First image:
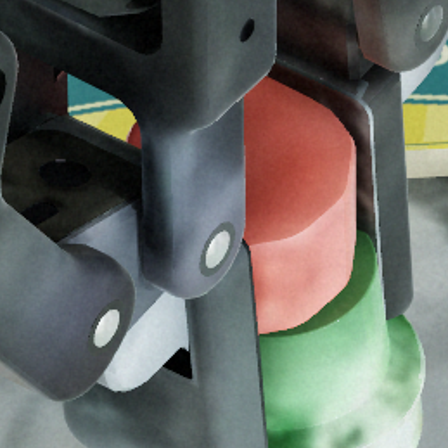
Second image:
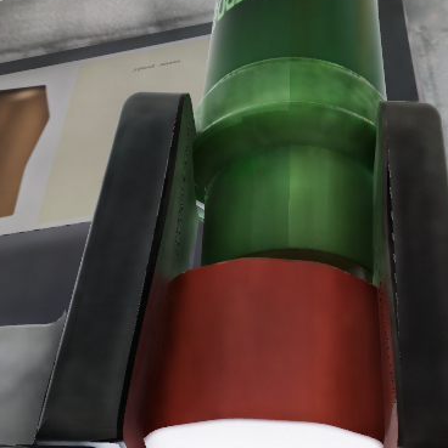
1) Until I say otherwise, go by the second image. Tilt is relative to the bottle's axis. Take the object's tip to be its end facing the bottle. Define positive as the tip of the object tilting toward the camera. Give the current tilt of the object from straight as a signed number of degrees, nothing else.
6
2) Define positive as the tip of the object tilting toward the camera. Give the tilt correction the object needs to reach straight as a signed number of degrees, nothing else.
-6
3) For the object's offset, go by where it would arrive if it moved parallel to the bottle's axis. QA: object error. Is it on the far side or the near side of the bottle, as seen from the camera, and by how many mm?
Near side, 3 mm
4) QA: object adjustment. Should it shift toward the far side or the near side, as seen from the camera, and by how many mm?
Far side, 3 mm
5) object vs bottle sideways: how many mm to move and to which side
2 mm, right
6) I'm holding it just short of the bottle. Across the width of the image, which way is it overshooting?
To the left.
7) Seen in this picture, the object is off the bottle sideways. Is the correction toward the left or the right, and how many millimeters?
Toward the right, 2 mm
